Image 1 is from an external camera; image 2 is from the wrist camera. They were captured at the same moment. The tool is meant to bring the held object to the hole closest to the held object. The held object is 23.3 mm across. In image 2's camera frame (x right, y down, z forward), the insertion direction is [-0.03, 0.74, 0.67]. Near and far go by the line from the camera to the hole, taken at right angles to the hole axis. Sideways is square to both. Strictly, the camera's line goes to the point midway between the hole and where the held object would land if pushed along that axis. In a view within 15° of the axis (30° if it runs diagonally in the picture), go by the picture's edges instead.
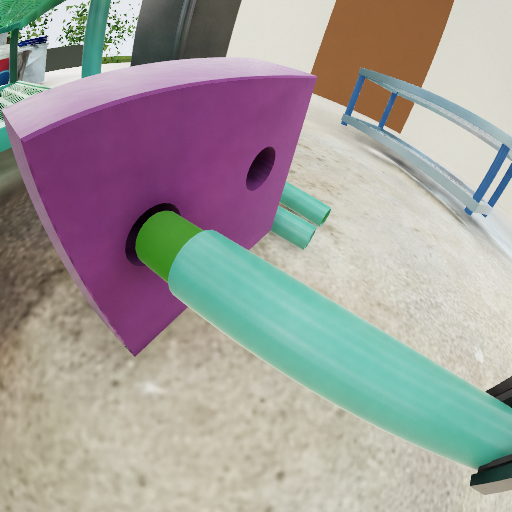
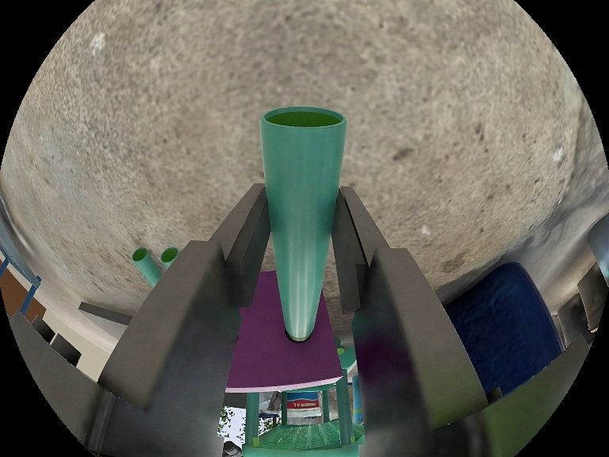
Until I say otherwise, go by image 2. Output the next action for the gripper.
Swing the held object's back end 4 degrees away from the camera, pivoting on its leading end. Move the held object 1.7 mm away from the camera. Then push it straight in.
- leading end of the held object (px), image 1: (157, 236)
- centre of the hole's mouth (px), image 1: (154, 235)
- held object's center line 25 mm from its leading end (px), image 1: (212, 275)
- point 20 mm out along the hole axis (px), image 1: (194, 267)
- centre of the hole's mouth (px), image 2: (298, 330)
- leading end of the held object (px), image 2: (299, 330)
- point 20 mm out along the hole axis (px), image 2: (298, 321)
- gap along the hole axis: 2.5 mm
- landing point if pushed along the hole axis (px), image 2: (299, 331)
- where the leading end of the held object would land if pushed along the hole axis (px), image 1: (153, 232)
